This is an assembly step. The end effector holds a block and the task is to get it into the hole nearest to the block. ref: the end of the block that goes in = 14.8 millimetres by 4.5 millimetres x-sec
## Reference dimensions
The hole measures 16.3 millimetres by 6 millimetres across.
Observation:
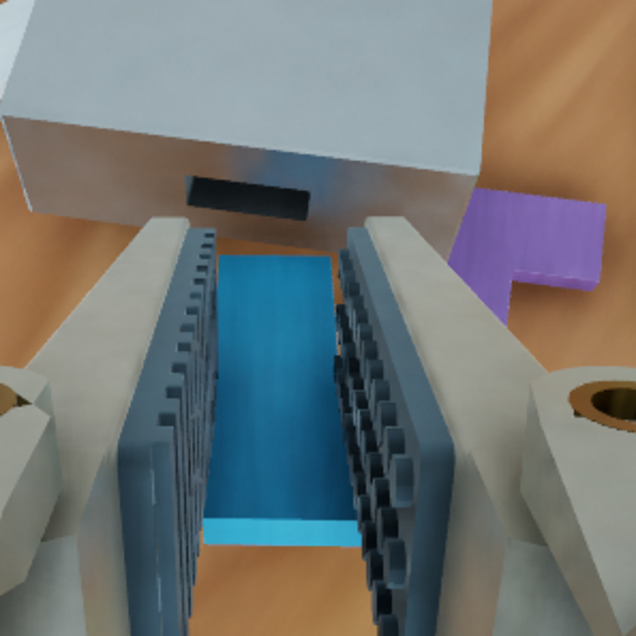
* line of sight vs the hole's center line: 51°

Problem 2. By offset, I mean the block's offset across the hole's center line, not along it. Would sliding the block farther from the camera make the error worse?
Yes

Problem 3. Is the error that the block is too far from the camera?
Yes
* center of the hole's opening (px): x=246, y=198

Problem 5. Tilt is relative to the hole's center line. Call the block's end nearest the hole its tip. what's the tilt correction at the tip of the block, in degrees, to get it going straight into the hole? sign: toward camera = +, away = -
+20°

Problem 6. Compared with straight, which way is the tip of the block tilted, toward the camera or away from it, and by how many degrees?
Away from the camera, 20°
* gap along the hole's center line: 6.0 mm

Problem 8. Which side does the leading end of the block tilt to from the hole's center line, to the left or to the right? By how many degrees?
6° left
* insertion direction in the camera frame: [0.16, -0.91, 0.38]
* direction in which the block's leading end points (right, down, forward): [0.02, -0.74, 0.67]

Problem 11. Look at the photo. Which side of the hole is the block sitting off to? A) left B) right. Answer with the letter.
B
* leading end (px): x=274, y=268
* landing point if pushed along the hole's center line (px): x=280, y=232
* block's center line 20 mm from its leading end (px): x=275, y=369
